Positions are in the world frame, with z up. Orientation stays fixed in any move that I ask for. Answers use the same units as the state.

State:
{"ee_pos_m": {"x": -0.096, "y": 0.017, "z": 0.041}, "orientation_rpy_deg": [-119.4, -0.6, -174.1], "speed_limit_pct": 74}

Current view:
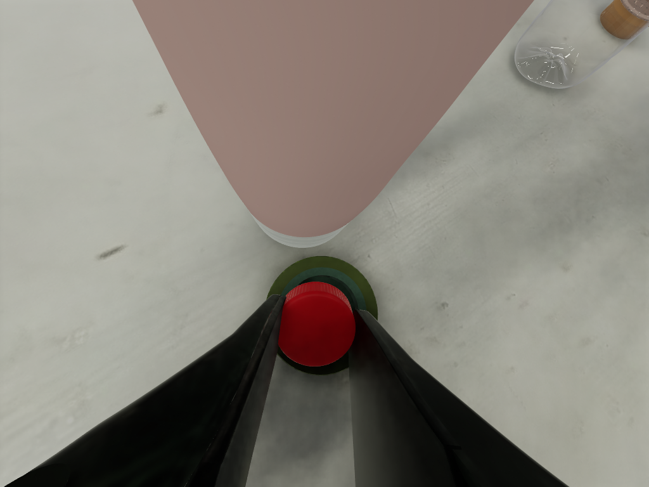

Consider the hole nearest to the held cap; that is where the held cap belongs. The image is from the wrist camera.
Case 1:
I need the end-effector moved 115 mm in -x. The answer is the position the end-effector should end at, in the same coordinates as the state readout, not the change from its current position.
{"x": -0.211, "y": 0.017, "z": 0.041}
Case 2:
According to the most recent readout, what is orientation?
[-119.4, -0.6, -174.1]
